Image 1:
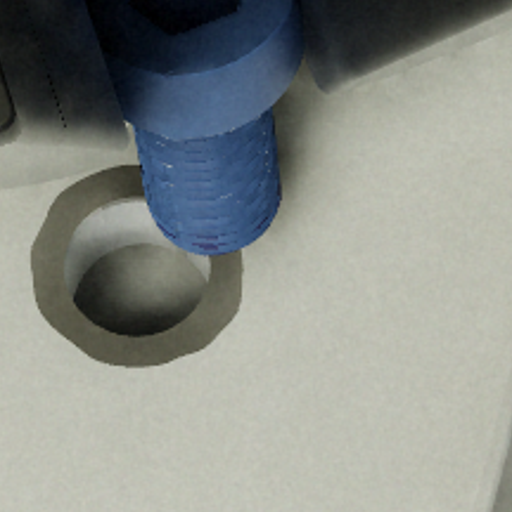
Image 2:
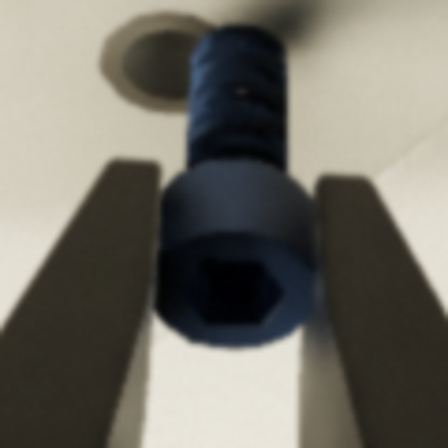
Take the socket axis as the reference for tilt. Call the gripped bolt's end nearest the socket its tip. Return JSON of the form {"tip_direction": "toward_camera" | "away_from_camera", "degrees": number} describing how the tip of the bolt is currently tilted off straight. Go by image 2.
{"tip_direction": "away_from_camera", "degrees": 8}
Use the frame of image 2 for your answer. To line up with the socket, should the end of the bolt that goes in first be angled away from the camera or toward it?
toward
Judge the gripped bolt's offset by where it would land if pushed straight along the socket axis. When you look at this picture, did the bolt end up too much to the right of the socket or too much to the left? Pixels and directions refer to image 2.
right
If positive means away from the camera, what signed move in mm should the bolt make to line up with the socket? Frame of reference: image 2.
+2.5 mm
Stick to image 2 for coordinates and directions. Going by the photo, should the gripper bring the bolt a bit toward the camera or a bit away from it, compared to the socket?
A bit away from the camera, 2.5 mm.
